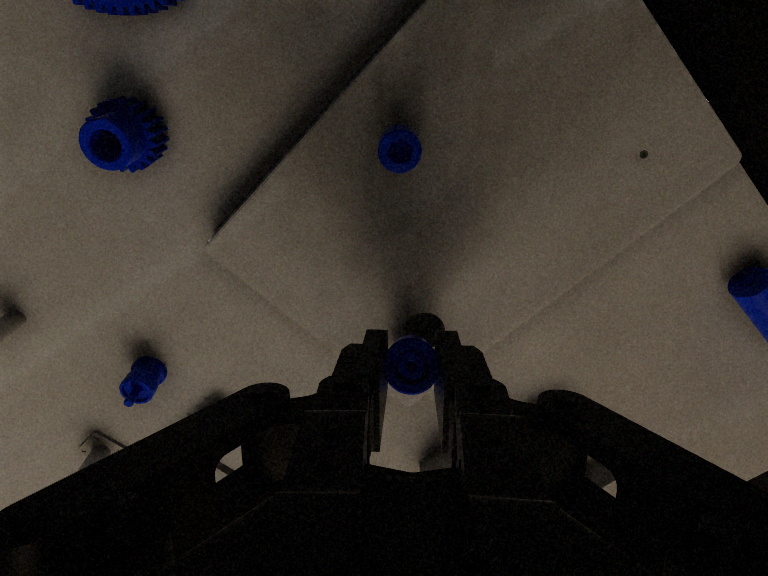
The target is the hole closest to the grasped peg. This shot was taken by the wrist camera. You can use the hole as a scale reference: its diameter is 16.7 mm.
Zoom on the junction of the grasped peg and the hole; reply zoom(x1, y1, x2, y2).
zoom(290, 270, 560, 540)
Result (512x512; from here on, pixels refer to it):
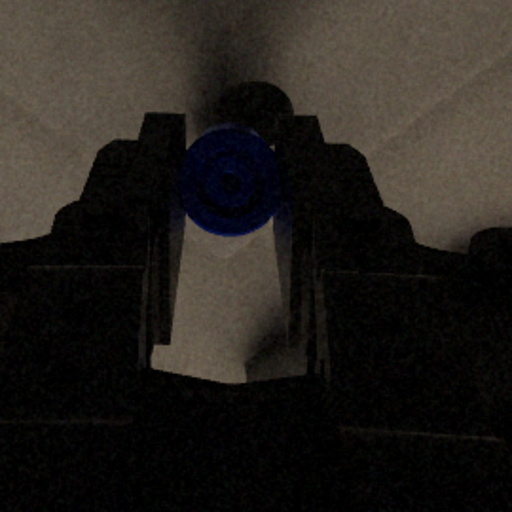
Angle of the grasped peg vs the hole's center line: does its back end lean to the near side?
yes
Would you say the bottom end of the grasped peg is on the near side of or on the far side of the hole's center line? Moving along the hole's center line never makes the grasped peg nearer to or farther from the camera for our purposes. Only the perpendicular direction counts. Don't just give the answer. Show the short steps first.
Leading end at (229, 162), hole at (252, 116)
Gap along the axis ≈ 5.2 mm
Pushed straight in, it lands at (228, 147)
Its miss has a component of 28.8 px to the far side
Scale that way ≈ 4.0 px/mm
Offset = 28.8 / 4.0 = 7.2 mm
Answer: far side
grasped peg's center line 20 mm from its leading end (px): (229, 169)
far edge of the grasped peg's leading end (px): (233, 203)
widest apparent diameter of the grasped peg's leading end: 81 px
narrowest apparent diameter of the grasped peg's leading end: 80 px
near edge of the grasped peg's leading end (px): (225, 122)
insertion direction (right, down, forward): [0.00, -0.48, 0.88]
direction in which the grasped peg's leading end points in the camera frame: [0.05, 0.07, 1.00]
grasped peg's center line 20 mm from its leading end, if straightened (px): (234, 228)
